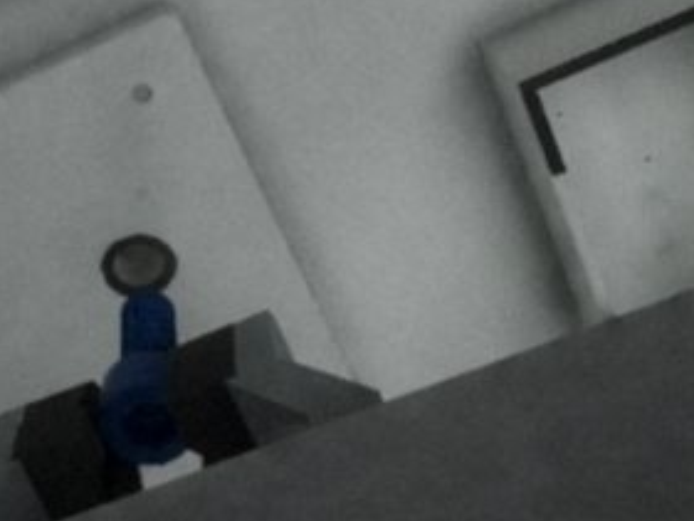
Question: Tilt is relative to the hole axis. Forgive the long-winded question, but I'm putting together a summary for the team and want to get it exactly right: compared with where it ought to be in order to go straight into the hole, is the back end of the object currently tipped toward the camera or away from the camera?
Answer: Toward
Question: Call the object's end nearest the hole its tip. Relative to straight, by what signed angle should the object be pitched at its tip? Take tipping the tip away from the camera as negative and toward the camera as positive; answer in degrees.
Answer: +2.4°
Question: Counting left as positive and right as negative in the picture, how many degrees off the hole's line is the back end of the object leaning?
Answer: 3.6°
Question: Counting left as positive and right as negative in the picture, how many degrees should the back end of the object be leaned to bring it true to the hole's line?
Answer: -3.6°
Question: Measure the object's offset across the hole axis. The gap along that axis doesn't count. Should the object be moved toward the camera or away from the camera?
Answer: away from the camera
